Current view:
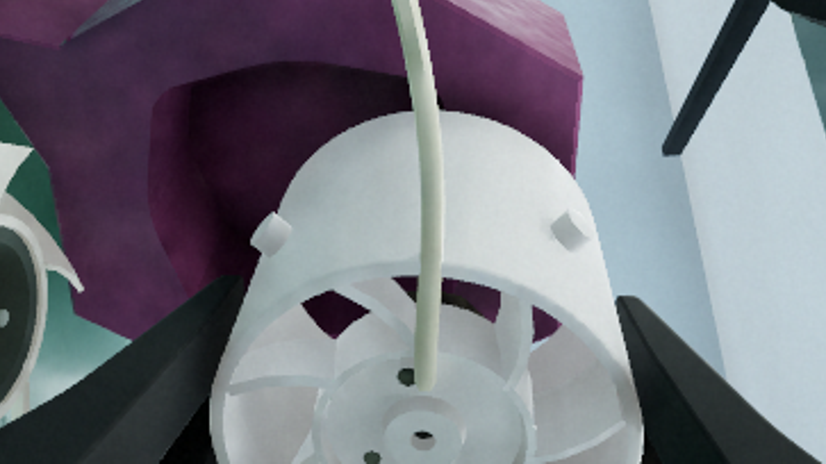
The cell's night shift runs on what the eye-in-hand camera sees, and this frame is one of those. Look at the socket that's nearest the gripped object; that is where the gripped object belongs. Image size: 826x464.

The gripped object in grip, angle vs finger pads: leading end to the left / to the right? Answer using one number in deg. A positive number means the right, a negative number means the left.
0
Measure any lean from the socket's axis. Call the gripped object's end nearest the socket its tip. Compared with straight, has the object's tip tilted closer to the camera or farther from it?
Farther from the camera.
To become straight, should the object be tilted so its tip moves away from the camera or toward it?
It should be tilted so its tip moves toward the camera.
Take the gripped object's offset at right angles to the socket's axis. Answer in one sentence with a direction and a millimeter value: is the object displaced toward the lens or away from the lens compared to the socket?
It is displaced 1.2 mm away from the lens.
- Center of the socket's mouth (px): [308, 207]
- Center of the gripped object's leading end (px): [434, 255]
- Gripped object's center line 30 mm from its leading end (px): [424, 418]
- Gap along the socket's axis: 5.4 mm
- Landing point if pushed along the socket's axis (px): [435, 232]
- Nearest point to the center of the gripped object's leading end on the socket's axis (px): [302, 228]
